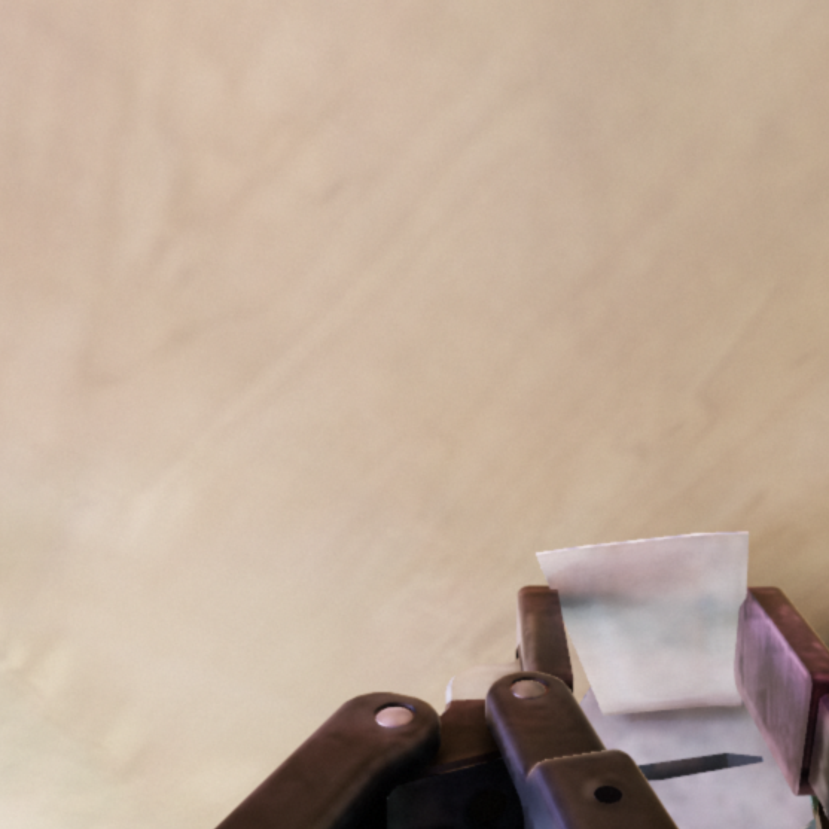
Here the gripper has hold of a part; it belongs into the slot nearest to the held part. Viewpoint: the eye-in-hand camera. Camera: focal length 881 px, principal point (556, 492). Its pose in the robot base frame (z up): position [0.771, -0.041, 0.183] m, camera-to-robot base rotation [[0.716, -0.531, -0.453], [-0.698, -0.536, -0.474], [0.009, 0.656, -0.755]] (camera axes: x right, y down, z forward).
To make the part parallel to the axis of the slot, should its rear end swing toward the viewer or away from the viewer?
away
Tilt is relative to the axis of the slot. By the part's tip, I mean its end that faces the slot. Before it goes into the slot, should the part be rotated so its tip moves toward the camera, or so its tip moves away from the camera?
It should be rotated so its tip moves toward the camera.
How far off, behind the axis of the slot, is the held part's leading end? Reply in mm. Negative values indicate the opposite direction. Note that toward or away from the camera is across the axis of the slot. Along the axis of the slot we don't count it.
16.4
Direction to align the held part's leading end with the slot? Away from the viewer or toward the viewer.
toward
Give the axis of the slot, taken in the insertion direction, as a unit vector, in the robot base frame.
[-0.54, -0.84, 0.00]
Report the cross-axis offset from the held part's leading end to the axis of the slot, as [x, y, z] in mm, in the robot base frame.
[0.5, -0.3, 16.4]
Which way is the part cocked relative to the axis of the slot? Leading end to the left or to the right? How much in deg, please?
left, 0.3°
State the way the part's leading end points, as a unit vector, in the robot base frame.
[-0.53, -0.79, -0.31]
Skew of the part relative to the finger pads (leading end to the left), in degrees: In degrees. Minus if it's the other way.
-13.9
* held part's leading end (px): (671, 709)
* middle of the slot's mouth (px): (681, 767)
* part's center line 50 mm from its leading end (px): (658, 639)
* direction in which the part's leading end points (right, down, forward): [0.17, 0.50, 0.85]
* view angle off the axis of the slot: 31.3°
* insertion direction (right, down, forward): [0.20, 0.74, 0.64]
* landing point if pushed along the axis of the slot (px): (672, 712)
